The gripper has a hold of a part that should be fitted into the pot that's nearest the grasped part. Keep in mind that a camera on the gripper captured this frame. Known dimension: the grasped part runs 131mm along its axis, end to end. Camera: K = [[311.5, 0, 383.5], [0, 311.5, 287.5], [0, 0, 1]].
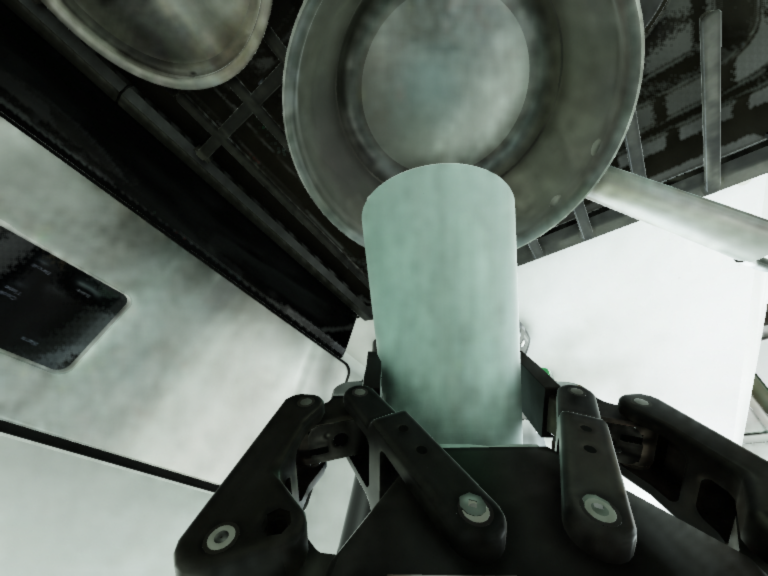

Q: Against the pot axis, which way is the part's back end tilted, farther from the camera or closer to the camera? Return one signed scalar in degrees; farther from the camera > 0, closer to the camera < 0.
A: 20
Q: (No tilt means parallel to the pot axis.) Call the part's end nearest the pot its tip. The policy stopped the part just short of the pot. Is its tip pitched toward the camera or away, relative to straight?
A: Its tip is pitched toward the camera.
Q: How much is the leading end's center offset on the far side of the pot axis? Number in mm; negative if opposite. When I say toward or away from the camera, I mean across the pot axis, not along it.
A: 31
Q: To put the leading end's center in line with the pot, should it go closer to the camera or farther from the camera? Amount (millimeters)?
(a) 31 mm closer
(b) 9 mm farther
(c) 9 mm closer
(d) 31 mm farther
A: a
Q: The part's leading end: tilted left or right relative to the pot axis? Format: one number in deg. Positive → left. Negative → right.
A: 2
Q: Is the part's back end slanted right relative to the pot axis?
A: yes
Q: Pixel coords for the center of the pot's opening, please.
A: (444, 146)
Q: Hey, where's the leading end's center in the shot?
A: (435, 219)
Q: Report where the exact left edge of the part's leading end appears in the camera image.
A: (363, 227)
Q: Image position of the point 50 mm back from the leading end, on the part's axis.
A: (441, 295)
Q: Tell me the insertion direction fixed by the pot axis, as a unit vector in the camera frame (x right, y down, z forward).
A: [0.10, -0.72, 0.69]
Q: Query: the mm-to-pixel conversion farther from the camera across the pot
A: 1.7
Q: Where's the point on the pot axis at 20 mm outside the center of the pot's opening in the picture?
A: (446, 160)
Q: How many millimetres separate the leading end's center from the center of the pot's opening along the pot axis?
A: 29 mm
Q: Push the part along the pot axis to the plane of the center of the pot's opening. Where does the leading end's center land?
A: (434, 195)
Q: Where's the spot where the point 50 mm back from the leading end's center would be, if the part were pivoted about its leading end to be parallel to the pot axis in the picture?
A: (436, 276)
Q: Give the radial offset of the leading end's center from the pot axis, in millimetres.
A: 32 mm
